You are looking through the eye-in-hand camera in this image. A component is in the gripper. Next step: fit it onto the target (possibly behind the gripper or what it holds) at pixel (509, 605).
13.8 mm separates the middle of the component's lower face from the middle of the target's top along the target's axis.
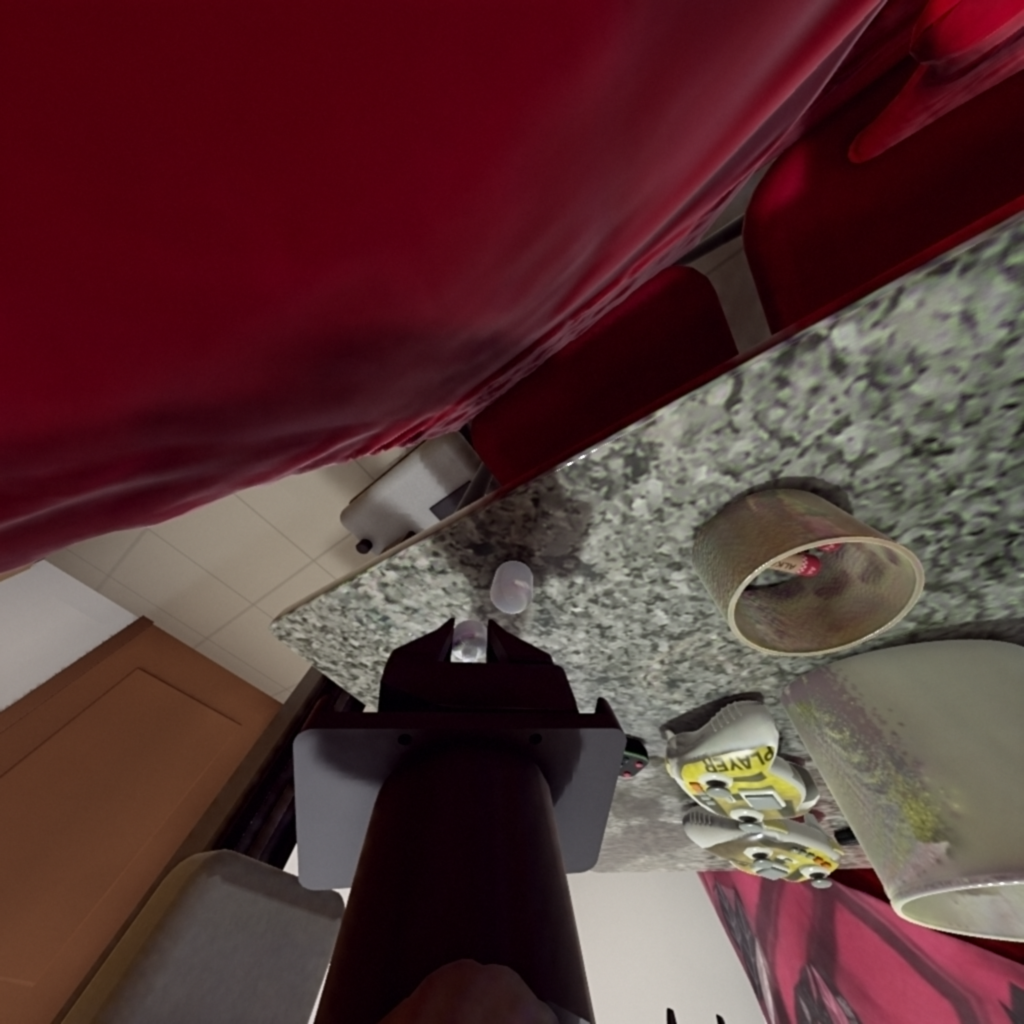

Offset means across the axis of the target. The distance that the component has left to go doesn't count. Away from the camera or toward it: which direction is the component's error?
Away from the camera.

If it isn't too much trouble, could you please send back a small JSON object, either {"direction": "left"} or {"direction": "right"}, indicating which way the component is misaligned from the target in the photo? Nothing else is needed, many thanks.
{"direction": "left"}

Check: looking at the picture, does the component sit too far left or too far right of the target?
Too far left

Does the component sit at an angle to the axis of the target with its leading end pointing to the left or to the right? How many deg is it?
left, 10°

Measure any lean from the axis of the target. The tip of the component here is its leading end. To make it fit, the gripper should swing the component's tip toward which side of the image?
Right

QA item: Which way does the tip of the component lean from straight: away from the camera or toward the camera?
The tip leans 7° away from the camera.

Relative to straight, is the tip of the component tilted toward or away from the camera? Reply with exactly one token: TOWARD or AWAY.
AWAY
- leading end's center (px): (470, 632)
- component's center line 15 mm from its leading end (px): (469, 651)
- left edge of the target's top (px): (497, 602)
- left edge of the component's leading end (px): (452, 630)
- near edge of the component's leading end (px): (472, 619)
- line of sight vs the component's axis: 46°
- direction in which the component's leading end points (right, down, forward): [-0.09, -0.42, 0.91]
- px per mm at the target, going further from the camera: 1.1
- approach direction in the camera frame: [0.11, -0.49, 0.86]
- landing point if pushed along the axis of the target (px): (474, 615)
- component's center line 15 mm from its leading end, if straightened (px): (464, 652)
